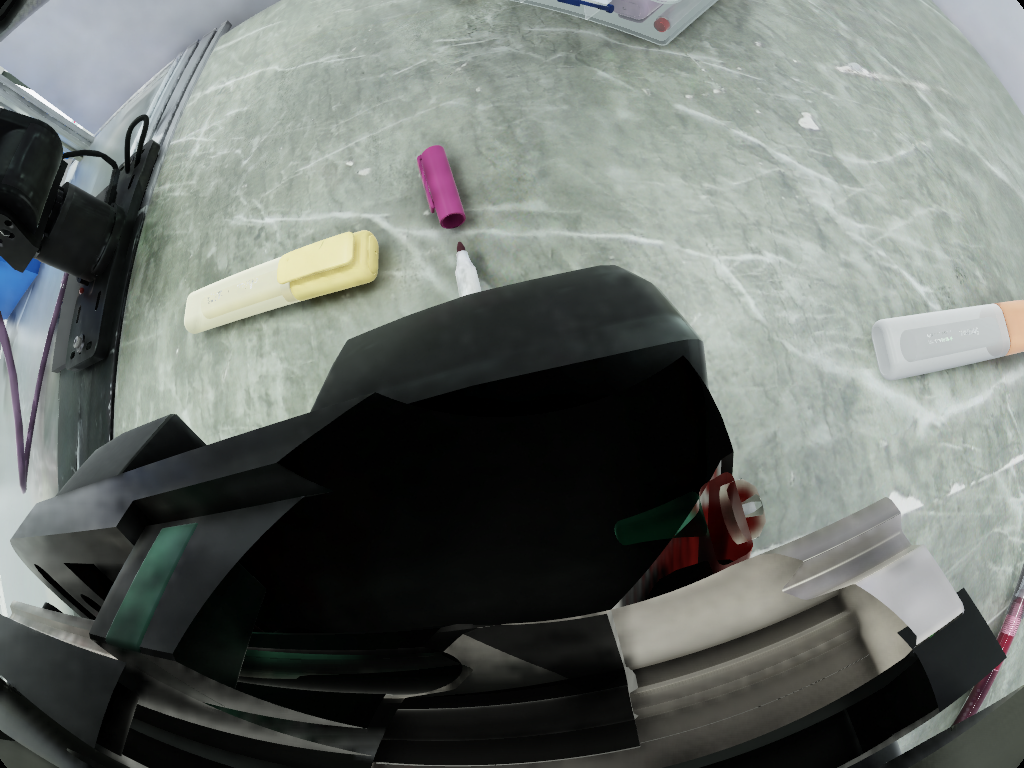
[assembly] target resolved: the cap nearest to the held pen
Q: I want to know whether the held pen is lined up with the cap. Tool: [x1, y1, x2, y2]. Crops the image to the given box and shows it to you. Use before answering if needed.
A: [400, 180, 520, 300]
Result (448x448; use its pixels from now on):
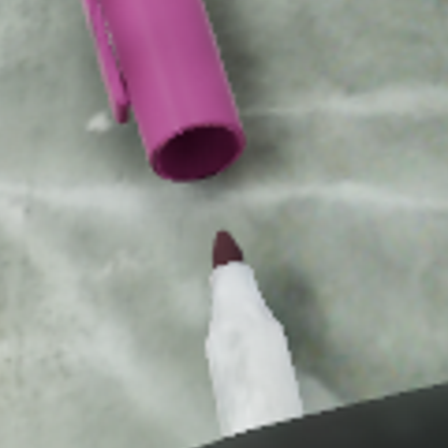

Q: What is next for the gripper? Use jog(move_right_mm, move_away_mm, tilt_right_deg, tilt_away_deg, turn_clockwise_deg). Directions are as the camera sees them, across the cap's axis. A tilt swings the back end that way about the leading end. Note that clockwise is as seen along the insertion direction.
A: jog(0.1, 3.2, 4, 3, 0)
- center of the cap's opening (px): [198, 152]
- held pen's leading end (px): [222, 231]
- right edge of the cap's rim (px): [239, 139]
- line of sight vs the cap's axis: 54 deg
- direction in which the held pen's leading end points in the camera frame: [-0.22, -0.93, 0.28]
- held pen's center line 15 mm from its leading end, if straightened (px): [259, 351]
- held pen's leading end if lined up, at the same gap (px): [227, 246]
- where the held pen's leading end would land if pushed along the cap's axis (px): [192, 137]
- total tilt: 5 deg
